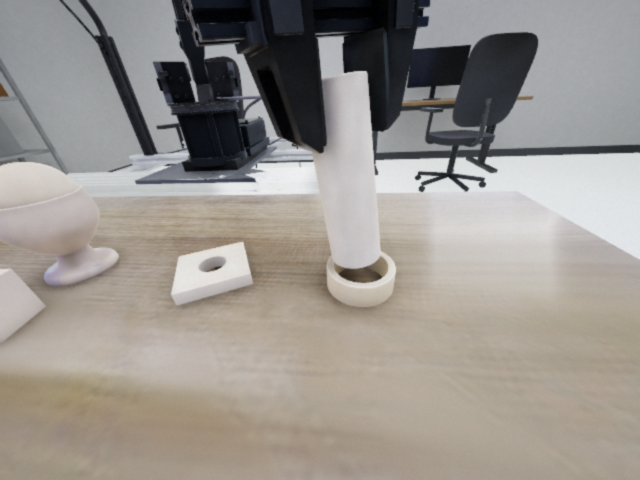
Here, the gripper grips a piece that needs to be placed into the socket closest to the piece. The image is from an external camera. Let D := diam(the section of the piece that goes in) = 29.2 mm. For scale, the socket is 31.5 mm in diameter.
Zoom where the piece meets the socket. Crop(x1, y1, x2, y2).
crop(120, 50, 470, 400)
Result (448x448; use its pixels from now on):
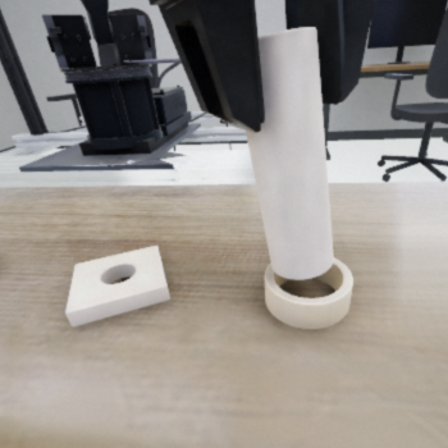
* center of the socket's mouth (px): (307, 273)
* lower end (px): (302, 261)
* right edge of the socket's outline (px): (344, 275)
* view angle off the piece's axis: 57°
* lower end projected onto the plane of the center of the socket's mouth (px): (301, 268)

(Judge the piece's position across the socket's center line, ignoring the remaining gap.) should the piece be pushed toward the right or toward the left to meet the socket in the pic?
toward the right

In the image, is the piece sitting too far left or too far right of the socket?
Left

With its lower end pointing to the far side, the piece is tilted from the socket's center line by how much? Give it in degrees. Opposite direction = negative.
-1

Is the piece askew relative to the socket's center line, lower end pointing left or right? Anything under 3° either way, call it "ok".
right

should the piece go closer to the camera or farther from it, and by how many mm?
closer to the camera, 4 mm

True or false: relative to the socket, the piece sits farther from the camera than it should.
True
